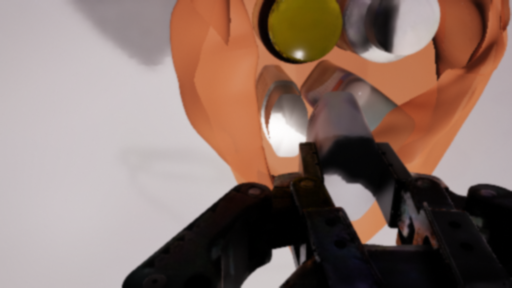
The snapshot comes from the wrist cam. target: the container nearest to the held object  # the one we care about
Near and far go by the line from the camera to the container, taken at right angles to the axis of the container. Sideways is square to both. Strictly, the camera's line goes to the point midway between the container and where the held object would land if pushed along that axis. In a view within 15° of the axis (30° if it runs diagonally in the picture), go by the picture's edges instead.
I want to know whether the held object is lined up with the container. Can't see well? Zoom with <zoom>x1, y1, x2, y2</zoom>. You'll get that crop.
<zoom>250, 20, 430, 200</zoom>
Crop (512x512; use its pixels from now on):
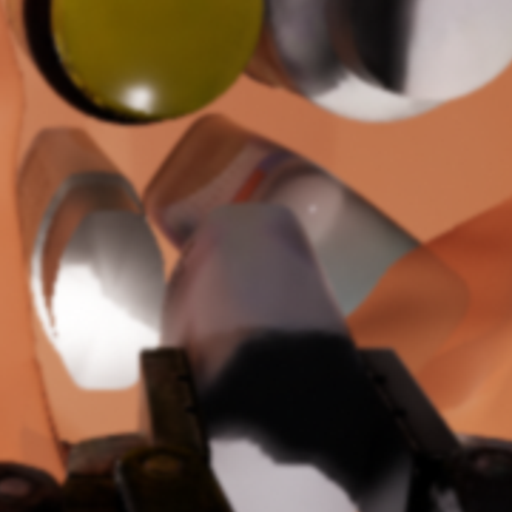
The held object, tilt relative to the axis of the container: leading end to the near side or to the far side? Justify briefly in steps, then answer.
Leading end at (239, 317)
30 mm back along its center line: (264, 407)
If it were straight, that would be at (287, 378)
The difference has a component of 15.4 px to the far side
At about 5.52 px/mm, that's 15.4 / 5.52 = 2.8 mm
Its rear end leans asin(2.8 / 30) = 5° that way, so its leading end points to the near side
=> near side
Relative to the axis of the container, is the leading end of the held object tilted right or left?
right
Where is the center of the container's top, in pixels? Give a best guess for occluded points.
(110, 303)
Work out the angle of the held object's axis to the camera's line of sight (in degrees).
30°
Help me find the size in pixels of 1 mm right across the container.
4.7
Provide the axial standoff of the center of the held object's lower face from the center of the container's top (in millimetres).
30.6 mm
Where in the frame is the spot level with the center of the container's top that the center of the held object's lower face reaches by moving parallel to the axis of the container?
(202, 271)
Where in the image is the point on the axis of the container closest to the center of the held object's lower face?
(134, 353)
